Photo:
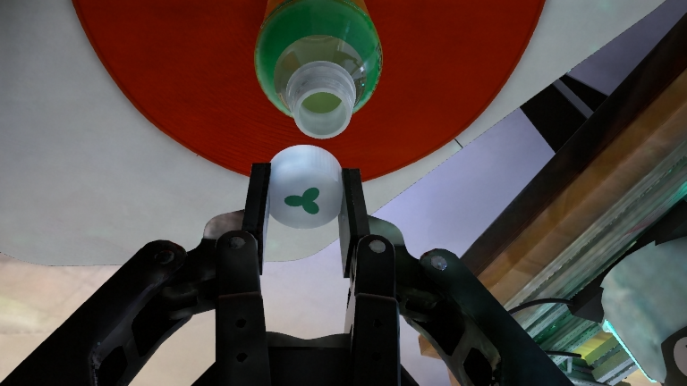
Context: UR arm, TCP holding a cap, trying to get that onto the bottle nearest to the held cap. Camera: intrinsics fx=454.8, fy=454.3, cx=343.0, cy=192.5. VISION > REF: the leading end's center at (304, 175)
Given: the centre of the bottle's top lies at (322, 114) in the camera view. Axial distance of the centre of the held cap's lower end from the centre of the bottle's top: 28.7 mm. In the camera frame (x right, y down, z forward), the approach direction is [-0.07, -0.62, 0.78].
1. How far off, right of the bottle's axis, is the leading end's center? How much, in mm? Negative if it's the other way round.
-8.4
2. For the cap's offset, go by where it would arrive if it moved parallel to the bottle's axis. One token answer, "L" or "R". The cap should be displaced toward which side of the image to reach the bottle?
R
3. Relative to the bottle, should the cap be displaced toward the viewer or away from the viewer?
Toward the viewer
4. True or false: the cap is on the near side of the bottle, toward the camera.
False
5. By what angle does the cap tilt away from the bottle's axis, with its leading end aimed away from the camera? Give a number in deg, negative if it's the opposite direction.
0.4
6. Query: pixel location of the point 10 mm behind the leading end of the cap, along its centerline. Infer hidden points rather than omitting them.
(304, 191)
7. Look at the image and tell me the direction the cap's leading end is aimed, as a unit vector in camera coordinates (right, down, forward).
[-0.07, -0.61, 0.79]
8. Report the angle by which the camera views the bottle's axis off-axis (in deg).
28.5
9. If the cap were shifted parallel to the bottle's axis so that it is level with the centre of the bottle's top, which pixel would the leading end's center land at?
(304, 138)
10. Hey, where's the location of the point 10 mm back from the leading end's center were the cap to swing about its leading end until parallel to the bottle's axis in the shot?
(304, 191)
